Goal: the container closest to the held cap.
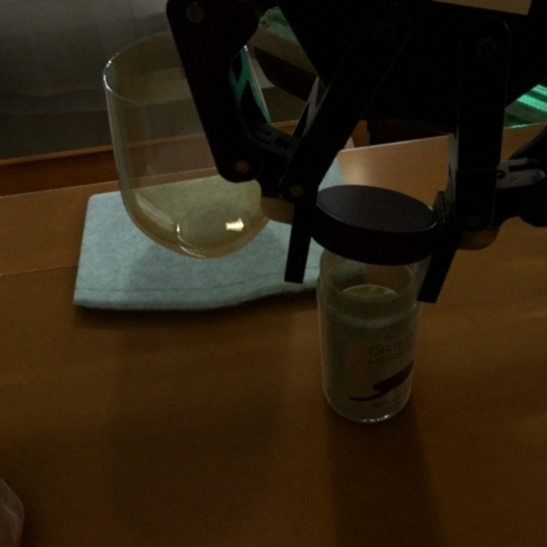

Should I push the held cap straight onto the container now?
No. Swing the held cap's top 9.1° left and 20.6° to the near side, pivoting on its bottom. Then slide it straight on.
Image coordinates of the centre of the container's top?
(370, 263)
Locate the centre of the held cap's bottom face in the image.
(369, 237)
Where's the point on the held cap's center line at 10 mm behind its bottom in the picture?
(374, 211)
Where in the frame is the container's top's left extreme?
(319, 261)
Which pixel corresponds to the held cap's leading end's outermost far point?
(366, 214)
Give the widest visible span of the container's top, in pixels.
103
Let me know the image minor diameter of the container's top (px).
73
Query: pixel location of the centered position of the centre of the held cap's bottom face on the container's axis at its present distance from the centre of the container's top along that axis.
(371, 237)
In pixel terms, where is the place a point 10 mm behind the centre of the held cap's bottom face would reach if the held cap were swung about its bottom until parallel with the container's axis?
(369, 216)
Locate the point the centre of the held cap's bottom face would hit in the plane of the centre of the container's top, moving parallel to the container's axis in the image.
(368, 263)
